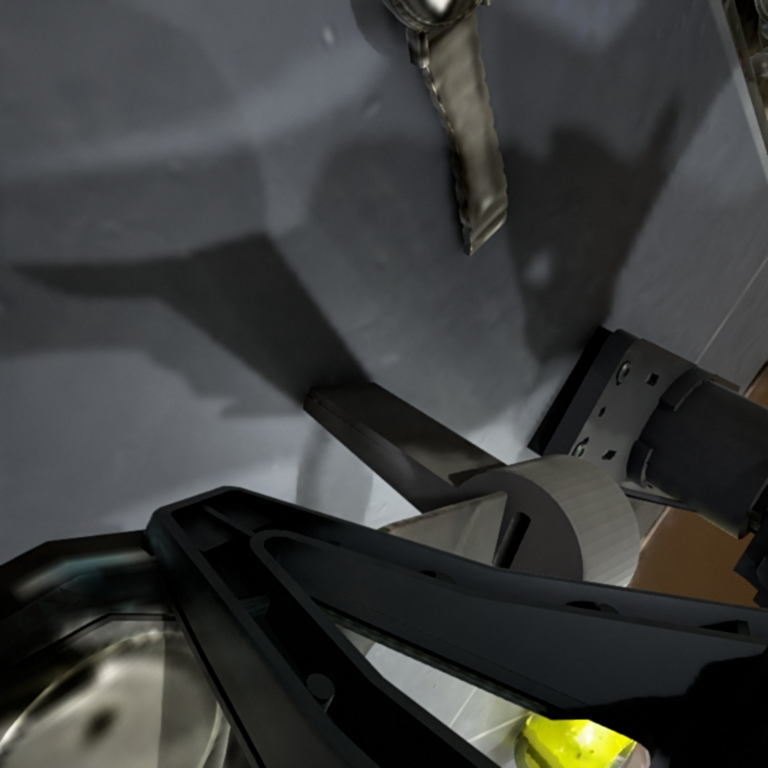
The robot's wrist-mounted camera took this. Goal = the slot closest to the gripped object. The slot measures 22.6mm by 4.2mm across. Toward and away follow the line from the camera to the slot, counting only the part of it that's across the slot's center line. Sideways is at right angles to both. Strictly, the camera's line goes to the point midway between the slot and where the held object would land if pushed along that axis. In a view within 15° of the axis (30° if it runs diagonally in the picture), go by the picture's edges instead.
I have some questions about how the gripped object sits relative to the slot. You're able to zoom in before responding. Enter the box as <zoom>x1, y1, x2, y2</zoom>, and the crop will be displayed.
<zoom>360, 410, 580, 630</zoom>
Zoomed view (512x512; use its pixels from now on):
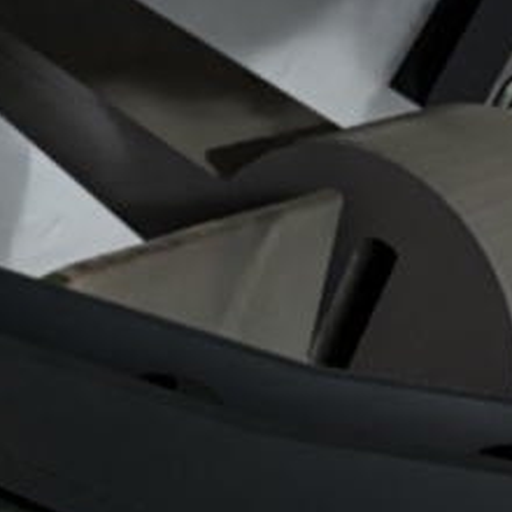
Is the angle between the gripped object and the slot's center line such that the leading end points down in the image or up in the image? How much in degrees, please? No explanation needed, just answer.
Up, 1°
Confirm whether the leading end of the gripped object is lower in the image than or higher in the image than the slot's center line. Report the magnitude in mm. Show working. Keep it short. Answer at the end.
Leading end at (314, 290), slot at (339, 337)
Gap along the axis ≈ 1.5 mm
Pushed straight in, it lands at (323, 287)
Its miss has a component of 52.5 px up in the image
Scale that way ≈ 10.79 px/mm
Offset = 52.5 / 10.79 = 4.9 mm
Answer: Higher, 4.9 mm
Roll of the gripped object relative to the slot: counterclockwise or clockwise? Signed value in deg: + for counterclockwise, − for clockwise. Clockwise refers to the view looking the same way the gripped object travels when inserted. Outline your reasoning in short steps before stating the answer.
Across its leading end, its midline runs from (294, 388) to (335, 190)
Matched to the slot, that would run from (275, 376) to (356, 200)
So it's rolled about 13° counterclockwise
Answer: 13
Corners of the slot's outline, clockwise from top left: (365, 227), (400, 253), (313, 443), (281, 416)
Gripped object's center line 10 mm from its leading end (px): (259, 313)
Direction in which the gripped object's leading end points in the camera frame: [0.63, -0.04, 0.78]
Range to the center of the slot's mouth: 16.4 cm
